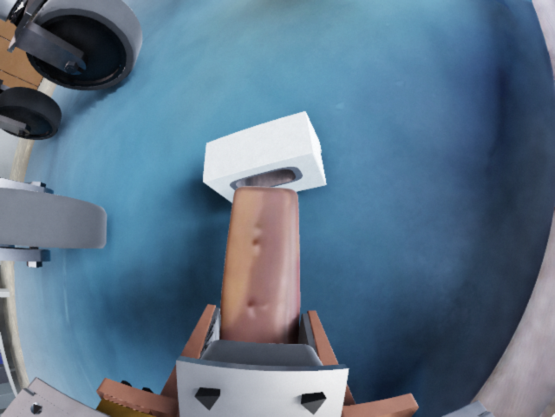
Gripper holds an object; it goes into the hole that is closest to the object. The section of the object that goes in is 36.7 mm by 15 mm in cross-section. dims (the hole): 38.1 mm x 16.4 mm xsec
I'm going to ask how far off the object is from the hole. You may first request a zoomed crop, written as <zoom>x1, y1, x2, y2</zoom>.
<zoom>70, 110, 360, 400</zoom>
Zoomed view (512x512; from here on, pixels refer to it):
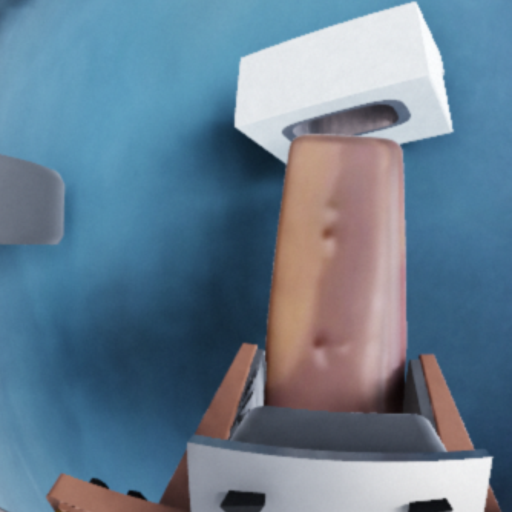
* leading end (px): (346, 139)
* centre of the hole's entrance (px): (345, 124)
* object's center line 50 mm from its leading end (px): (337, 300)
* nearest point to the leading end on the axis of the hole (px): (346, 154)
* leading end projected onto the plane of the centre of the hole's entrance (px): (345, 108)

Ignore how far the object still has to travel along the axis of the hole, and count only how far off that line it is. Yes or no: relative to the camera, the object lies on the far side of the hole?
No

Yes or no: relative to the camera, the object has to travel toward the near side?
No

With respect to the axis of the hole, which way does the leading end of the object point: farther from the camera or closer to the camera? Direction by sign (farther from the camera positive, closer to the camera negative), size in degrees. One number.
-7

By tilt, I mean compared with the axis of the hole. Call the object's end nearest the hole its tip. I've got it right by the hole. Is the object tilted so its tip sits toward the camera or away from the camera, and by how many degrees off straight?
Tip toward the camera, 7°

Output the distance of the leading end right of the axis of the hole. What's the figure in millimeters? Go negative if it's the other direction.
0.3

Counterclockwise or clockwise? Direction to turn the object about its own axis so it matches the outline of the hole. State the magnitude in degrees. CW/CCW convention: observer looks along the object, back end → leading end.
counterclockwise, 23°

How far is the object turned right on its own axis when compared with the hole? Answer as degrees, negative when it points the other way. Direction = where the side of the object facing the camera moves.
23

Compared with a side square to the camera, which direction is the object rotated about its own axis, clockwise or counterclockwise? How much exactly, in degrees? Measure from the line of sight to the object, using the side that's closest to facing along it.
counterclockwise, 1°

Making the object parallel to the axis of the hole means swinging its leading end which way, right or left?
left

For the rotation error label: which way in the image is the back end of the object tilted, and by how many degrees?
Left, 7°
